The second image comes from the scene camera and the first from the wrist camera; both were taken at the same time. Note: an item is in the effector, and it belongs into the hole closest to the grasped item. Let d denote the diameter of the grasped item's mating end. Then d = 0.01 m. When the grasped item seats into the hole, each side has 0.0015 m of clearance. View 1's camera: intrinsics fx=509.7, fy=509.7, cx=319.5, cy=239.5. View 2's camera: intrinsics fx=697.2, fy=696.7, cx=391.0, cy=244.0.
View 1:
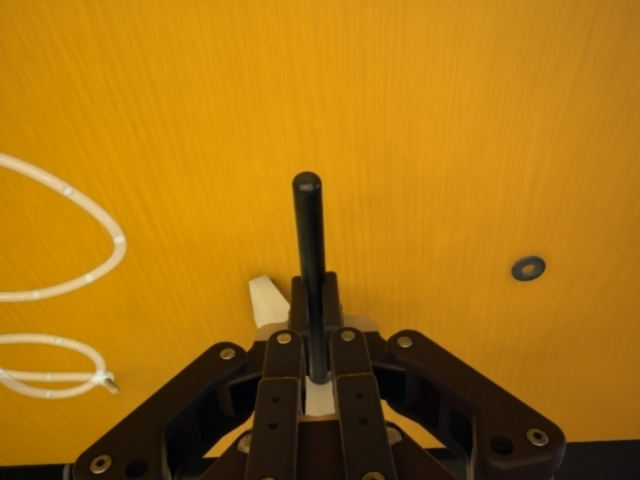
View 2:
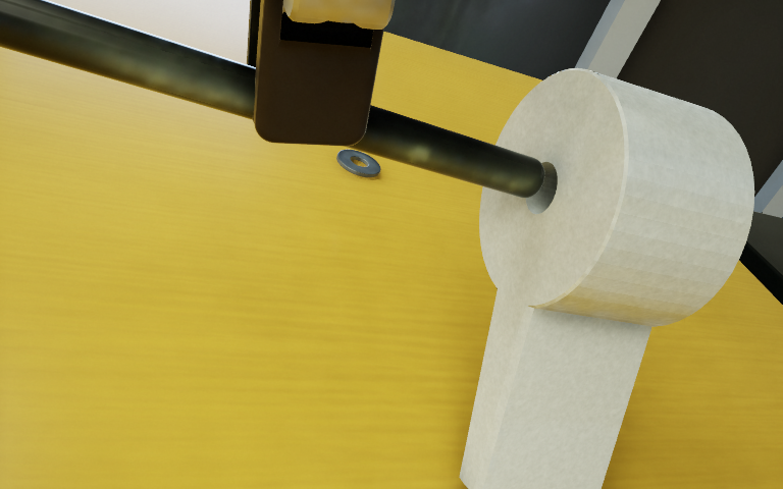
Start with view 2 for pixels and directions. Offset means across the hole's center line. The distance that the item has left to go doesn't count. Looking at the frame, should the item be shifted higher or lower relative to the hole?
Lower
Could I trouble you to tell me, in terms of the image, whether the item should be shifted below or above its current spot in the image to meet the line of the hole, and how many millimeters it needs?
Below, 1.5 mm
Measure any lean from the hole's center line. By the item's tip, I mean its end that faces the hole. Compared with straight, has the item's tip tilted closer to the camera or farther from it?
Farther from the camera.
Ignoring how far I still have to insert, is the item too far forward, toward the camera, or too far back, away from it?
It's too far forward.
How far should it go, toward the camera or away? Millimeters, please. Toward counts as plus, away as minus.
-0.7 mm
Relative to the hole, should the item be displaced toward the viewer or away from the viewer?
Away from the viewer
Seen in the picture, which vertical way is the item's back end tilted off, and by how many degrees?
Up, 3°
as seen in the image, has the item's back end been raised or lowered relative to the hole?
it's been raised.
